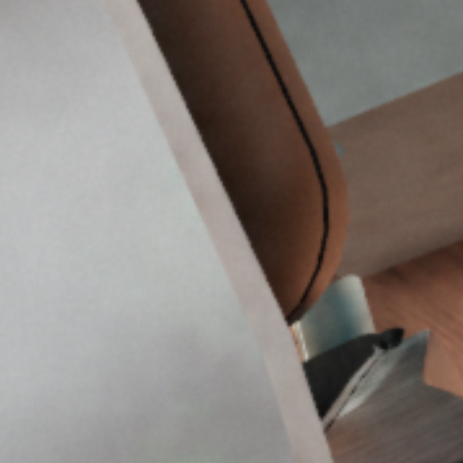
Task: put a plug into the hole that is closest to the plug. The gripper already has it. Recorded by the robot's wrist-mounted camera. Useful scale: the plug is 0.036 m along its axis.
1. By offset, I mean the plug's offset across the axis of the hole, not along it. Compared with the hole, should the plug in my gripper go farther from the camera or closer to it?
It should go farther from the camera.

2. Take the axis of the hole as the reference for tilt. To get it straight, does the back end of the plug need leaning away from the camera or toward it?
Away from the camera

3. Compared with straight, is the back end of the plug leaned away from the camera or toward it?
Toward the camera

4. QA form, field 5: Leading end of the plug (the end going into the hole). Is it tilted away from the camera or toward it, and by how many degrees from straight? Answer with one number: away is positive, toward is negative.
13°
